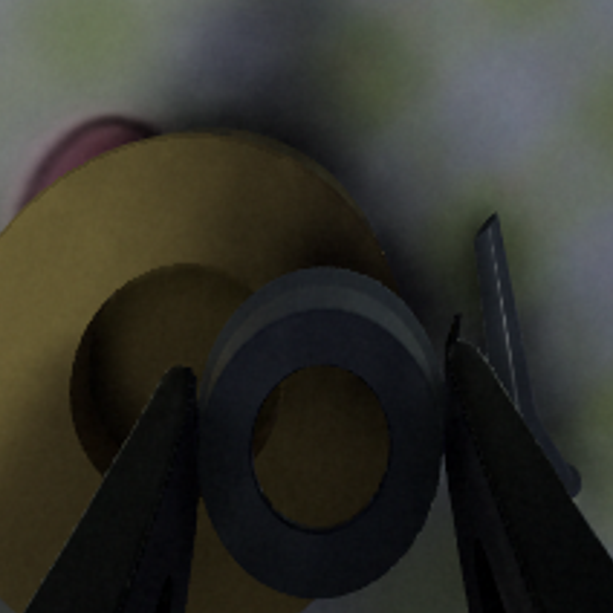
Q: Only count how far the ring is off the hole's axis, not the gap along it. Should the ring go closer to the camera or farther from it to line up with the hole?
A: Farther

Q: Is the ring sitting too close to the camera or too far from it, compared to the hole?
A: Too close

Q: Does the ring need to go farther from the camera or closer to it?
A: Farther from the camera, by 10 mm.

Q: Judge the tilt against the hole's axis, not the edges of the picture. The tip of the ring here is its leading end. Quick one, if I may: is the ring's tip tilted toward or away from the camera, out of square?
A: Away

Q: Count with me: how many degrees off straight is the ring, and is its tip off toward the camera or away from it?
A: 5.5 degrees, away from the camera.

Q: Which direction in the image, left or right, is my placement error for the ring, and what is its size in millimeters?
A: Right, 23 mm

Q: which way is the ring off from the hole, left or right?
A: right

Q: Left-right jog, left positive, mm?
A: 23 mm
